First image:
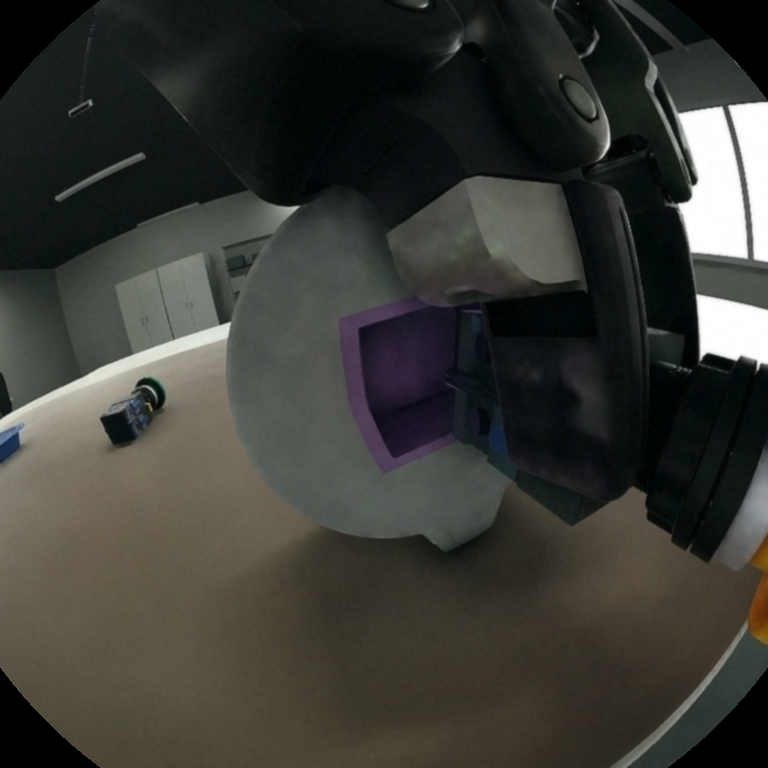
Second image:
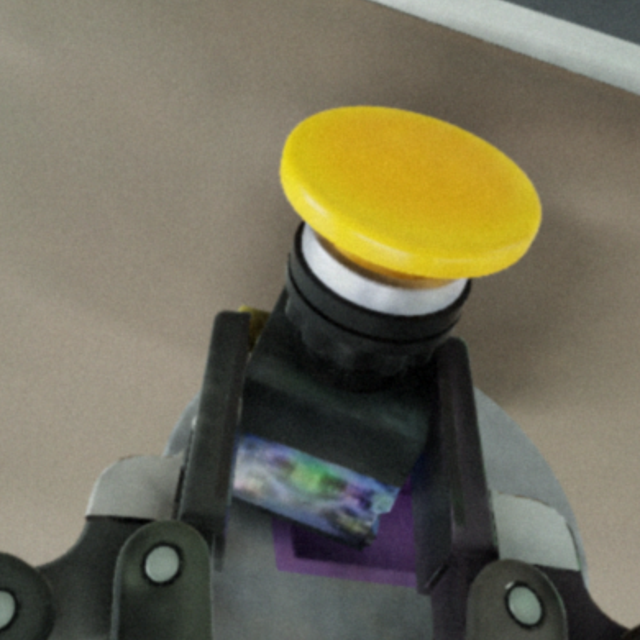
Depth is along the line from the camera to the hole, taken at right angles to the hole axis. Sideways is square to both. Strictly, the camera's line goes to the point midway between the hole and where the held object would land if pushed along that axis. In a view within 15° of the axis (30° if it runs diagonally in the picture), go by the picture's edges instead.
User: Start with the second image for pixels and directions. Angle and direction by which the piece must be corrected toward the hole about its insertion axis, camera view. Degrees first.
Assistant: 15° counterclockwise
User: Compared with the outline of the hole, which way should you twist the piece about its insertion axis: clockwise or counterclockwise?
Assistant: Twist it counterclockwise.
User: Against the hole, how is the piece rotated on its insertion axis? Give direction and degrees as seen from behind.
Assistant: Clockwise 15°
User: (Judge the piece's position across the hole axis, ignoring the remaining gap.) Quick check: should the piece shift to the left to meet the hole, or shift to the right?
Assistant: It should shift to the right.
